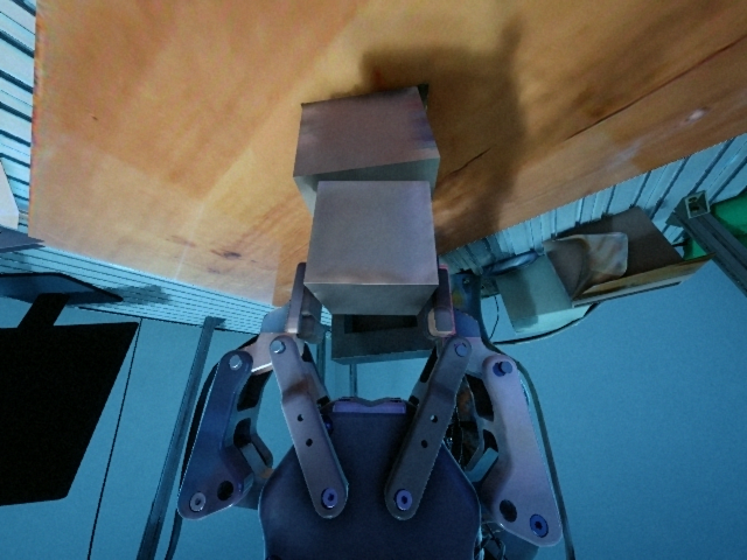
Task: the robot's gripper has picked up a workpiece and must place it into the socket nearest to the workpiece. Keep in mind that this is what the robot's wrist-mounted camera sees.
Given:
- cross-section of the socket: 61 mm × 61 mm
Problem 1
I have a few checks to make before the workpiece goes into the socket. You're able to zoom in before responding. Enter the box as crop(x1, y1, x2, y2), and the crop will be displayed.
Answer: crop(270, 180, 500, 410)
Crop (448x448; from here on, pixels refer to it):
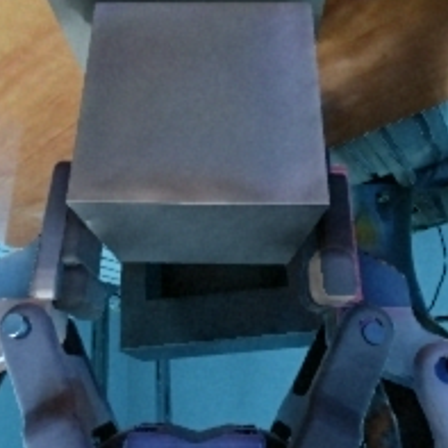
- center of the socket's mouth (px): (210, 226)
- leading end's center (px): (204, 185)
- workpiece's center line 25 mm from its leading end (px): (202, 155)
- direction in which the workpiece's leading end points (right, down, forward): [0.02, 0.37, 0.93]
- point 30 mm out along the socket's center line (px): (202, 197)
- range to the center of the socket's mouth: 19.7 cm
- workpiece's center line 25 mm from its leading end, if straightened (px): (195, 149)

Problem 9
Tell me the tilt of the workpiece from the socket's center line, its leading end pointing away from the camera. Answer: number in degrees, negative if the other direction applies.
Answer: 6.2

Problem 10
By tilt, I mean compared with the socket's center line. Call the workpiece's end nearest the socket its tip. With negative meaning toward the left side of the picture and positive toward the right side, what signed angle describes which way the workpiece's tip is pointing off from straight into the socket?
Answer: -4.3°

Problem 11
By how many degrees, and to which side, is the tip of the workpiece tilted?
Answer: 4.3° to the left

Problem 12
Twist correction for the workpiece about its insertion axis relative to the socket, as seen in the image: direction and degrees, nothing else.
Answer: counterclockwise 5.7°

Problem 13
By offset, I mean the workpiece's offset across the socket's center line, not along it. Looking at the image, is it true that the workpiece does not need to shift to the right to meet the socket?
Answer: Yes

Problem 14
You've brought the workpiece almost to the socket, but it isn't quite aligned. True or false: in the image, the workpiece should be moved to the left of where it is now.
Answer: True
